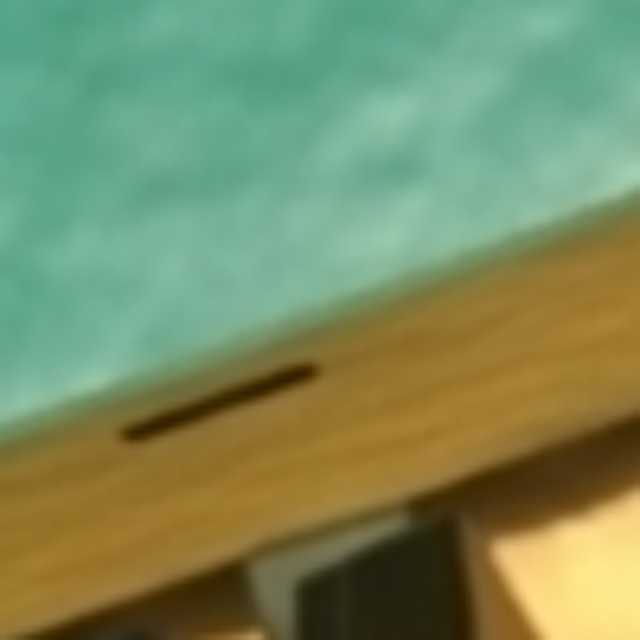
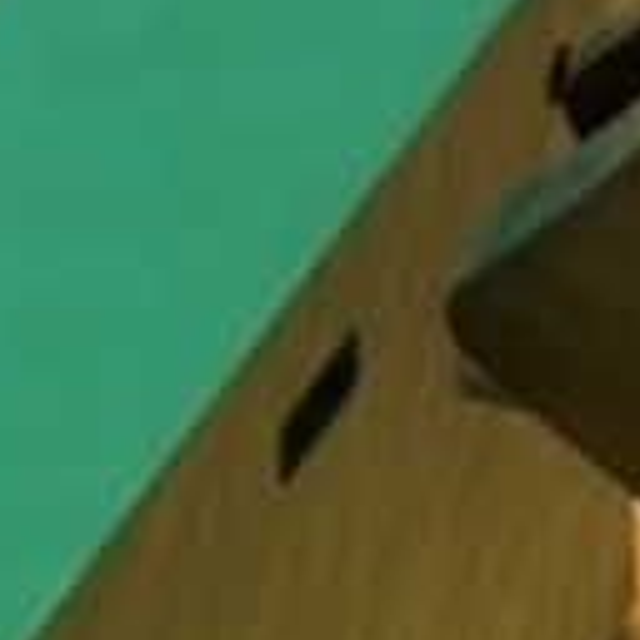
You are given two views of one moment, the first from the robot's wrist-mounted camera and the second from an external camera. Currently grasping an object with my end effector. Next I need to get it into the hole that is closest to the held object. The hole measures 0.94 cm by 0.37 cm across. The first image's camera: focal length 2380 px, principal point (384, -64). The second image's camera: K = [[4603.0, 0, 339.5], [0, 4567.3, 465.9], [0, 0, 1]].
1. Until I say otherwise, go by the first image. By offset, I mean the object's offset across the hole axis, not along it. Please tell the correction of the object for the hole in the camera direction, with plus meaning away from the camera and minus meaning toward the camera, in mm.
+3.7 mm
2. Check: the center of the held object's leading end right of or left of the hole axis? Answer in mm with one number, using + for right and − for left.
+3.0
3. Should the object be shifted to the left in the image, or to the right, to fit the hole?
It should be shifted to the left.
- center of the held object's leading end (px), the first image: (327, 523)
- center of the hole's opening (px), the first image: (219, 403)
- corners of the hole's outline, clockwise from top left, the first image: (110, 434), (307, 361), (326, 373), (135, 443)
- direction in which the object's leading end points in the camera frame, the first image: [-0.29, -0.87, 0.39]
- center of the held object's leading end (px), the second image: (485, 341)
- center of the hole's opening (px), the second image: (319, 405)
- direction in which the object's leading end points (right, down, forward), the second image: [-0.91, -0.20, 0.37]
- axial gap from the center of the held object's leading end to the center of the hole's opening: 7.1 mm
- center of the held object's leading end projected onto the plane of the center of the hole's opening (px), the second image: (348, 311)
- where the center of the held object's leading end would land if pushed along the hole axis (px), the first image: (279, 365)
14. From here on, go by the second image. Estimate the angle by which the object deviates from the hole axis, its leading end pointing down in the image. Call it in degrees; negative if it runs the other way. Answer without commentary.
+1
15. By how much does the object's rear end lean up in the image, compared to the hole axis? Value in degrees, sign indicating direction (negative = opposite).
+1
